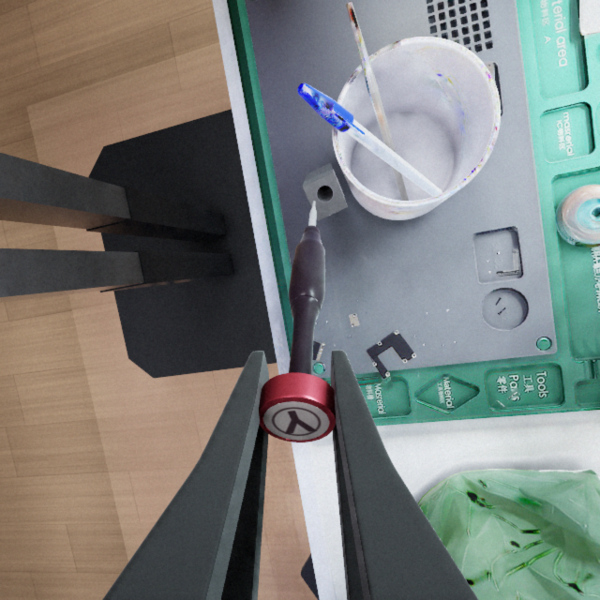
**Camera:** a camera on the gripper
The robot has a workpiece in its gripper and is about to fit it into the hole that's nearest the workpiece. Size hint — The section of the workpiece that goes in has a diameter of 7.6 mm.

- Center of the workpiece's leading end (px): (314, 201)
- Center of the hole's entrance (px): (325, 193)
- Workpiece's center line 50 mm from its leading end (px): (310, 249)
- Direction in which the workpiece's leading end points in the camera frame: [0.06, -0.61, 0.79]
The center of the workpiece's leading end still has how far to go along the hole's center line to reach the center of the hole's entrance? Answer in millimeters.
Can't tell exactly from nearly end-on: probably 0 to 15 mm. A side view would settle it.
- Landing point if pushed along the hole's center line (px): (314, 198)
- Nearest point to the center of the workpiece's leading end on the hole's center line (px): (325, 196)
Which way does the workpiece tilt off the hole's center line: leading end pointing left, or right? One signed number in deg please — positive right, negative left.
1
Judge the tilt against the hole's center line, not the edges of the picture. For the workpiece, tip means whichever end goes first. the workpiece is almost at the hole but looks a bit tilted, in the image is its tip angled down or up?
its tip is angled up.
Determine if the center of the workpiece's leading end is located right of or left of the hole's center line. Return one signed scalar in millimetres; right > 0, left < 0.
-6
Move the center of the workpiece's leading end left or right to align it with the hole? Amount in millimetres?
Right, 6 mm
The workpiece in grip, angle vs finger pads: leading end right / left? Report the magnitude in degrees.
Right, 3 deg
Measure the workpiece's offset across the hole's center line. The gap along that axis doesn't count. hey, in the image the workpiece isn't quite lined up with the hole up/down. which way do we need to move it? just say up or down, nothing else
up
